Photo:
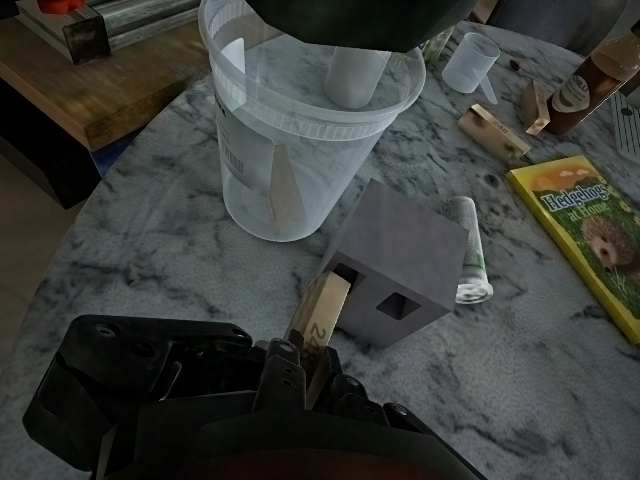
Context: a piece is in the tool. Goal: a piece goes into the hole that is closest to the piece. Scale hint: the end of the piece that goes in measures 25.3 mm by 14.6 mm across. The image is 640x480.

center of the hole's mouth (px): (344, 279)
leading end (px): (329, 281)
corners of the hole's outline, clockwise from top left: (339, 261), (366, 276), (349, 294), (325, 281)
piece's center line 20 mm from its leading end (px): (315, 313)
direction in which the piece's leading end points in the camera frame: [0.39, -0.79, 0.48]
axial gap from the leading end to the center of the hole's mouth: 5.3 mm
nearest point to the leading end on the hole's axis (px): (341, 287)
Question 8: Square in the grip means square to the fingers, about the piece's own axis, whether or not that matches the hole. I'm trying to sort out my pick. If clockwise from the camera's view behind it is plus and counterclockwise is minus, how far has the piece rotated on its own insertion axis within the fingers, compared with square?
14°
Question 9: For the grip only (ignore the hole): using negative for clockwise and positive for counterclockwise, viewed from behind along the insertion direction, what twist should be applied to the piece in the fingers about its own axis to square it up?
14°
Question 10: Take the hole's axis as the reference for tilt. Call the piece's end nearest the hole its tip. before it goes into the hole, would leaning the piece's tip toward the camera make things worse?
yes
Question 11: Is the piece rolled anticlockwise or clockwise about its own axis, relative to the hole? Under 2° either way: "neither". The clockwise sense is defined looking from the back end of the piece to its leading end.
clockwise
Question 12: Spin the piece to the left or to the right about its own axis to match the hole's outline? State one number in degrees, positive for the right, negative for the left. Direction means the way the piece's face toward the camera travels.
-15
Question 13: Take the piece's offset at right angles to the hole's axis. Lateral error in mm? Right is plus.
-7.2 mm
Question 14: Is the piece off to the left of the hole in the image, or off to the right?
It's off to the left.
